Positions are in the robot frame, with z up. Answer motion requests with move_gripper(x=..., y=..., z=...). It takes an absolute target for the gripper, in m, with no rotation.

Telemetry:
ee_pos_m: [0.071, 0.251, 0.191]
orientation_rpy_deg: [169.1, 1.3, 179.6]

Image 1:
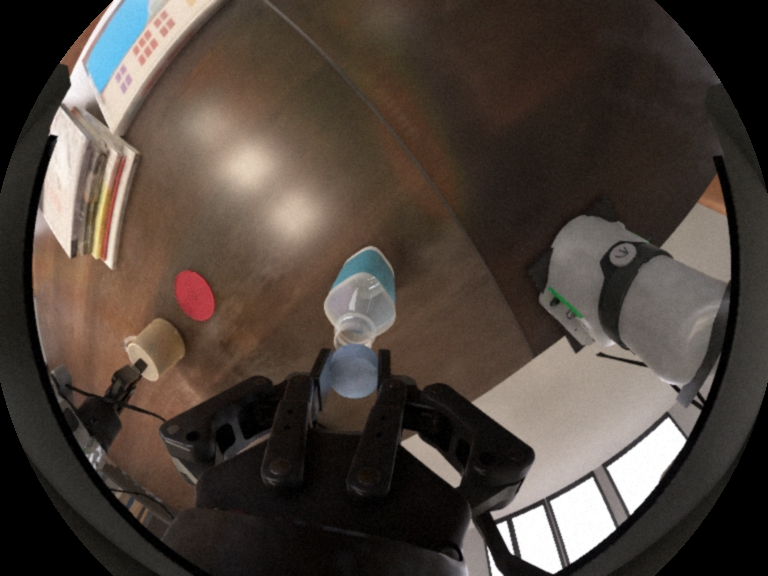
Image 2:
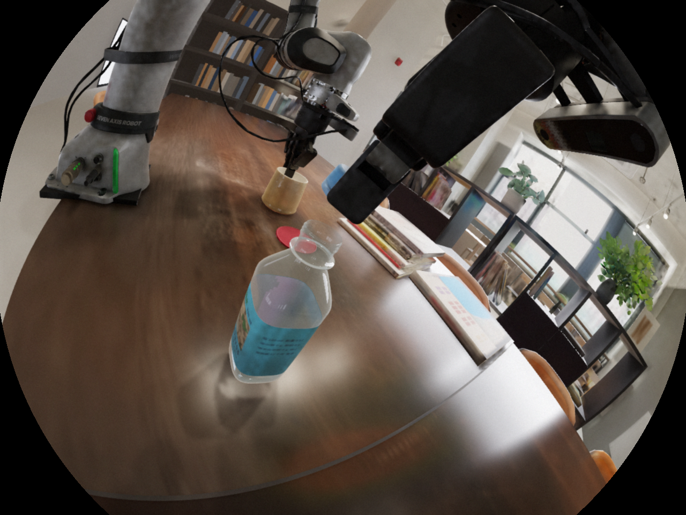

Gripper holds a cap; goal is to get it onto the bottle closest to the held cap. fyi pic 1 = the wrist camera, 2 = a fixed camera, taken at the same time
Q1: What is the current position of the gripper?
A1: [0.071, 0.251, 0.191]

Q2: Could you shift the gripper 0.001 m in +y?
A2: move_gripper(x=0.071, y=0.252, z=0.191)

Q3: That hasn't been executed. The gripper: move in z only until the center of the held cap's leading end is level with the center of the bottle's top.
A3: move_gripper(x=0.071, y=0.251, z=0.167)
